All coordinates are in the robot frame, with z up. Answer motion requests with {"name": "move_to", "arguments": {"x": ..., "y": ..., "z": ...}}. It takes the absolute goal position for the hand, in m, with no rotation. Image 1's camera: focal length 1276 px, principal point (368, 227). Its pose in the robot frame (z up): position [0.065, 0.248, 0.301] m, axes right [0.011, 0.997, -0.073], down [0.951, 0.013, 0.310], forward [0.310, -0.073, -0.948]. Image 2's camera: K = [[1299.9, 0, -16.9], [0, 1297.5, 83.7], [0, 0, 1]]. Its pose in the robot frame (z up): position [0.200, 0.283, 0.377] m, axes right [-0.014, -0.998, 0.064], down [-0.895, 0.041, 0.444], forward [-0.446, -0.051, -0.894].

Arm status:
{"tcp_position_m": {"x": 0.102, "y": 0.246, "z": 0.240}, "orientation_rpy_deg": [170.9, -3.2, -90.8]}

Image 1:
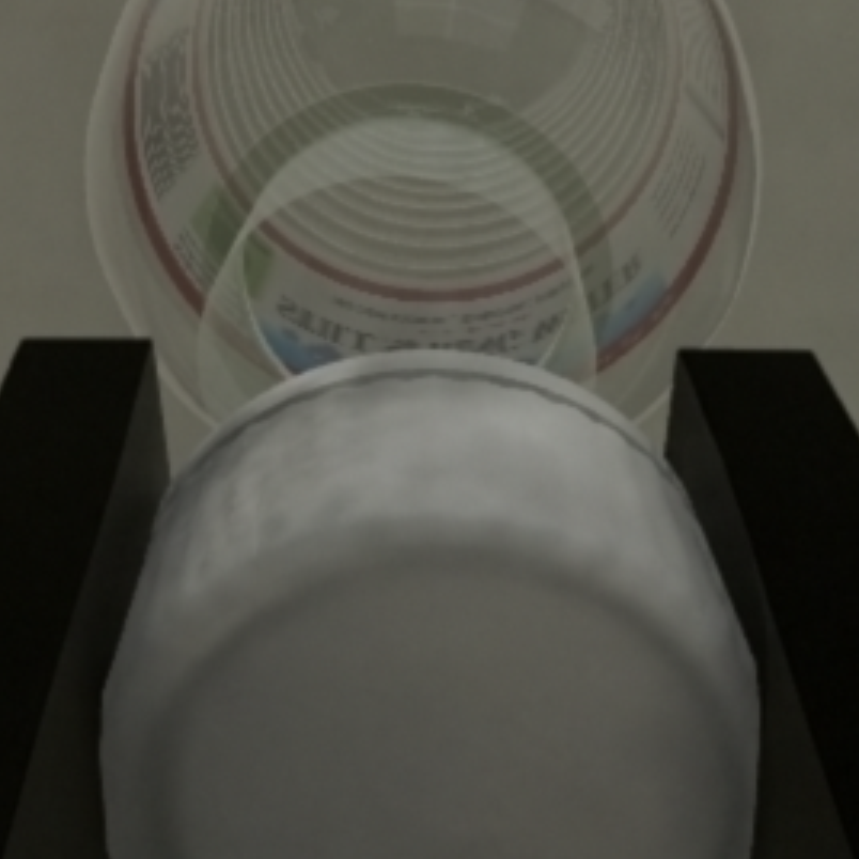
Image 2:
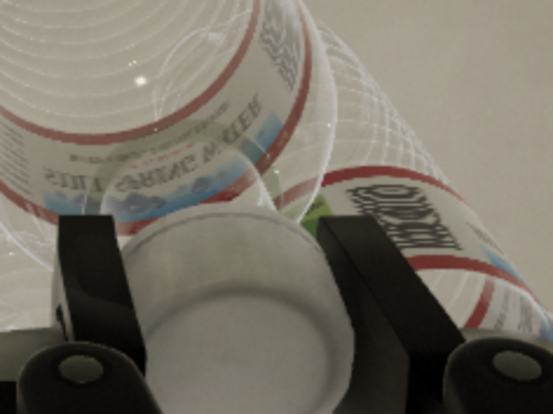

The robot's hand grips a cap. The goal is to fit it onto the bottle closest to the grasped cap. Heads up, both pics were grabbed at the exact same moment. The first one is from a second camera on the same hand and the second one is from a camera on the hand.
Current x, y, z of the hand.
{"x": 0.102, "y": 0.246, "z": 0.240}

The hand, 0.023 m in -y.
{"name": "move_to", "arguments": {"x": 0.102, "y": 0.223, "z": 0.240}}
